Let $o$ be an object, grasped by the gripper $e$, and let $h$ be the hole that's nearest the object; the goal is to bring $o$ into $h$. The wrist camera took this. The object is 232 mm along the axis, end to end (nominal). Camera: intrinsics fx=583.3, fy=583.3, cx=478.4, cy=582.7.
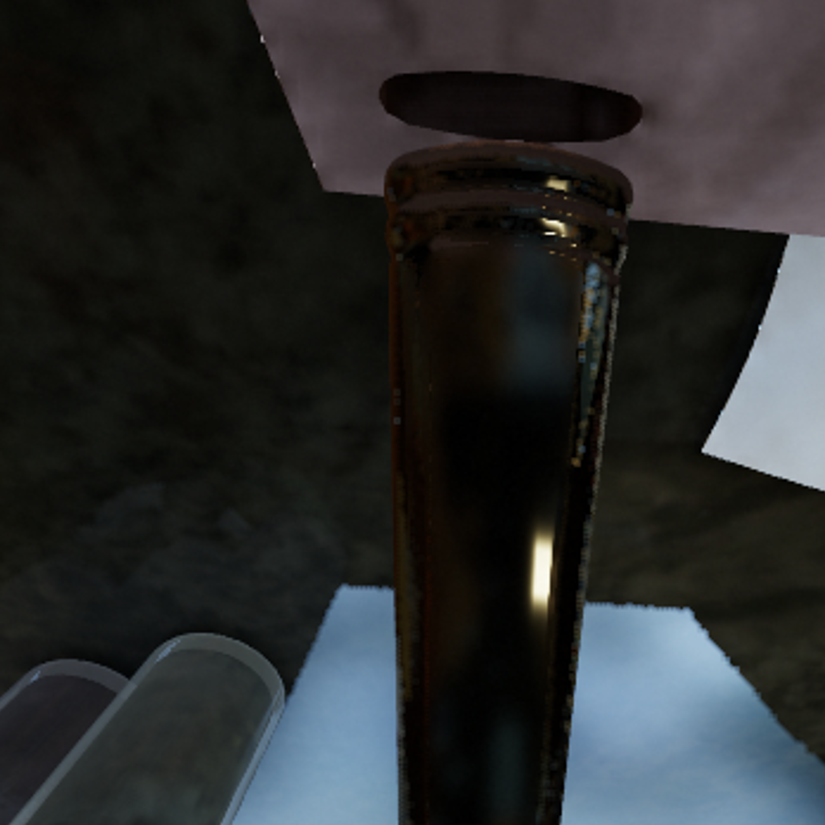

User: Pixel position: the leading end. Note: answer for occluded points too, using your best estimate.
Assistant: (510, 158)
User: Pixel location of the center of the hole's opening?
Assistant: (511, 110)
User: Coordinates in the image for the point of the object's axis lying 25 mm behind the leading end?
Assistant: (497, 457)
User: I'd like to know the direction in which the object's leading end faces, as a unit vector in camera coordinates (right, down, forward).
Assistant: [0.04, -0.99, -0.14]
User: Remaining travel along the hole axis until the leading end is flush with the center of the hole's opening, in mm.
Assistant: 4.5 mm
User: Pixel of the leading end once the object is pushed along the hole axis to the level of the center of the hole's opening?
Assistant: (514, 98)
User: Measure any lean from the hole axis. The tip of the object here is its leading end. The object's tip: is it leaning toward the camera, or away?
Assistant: away
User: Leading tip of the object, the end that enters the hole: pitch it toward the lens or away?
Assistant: Toward the lens
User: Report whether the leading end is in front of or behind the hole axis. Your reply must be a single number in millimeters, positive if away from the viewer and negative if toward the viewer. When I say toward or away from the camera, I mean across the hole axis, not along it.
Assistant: -1.7
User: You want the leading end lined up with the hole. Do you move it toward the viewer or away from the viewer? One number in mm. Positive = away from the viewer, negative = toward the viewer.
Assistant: 1.7
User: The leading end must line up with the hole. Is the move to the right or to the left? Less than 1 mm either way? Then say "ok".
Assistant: ok
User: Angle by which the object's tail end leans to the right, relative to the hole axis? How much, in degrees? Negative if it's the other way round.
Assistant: 0.8
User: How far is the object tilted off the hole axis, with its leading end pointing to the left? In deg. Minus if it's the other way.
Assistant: 0.8
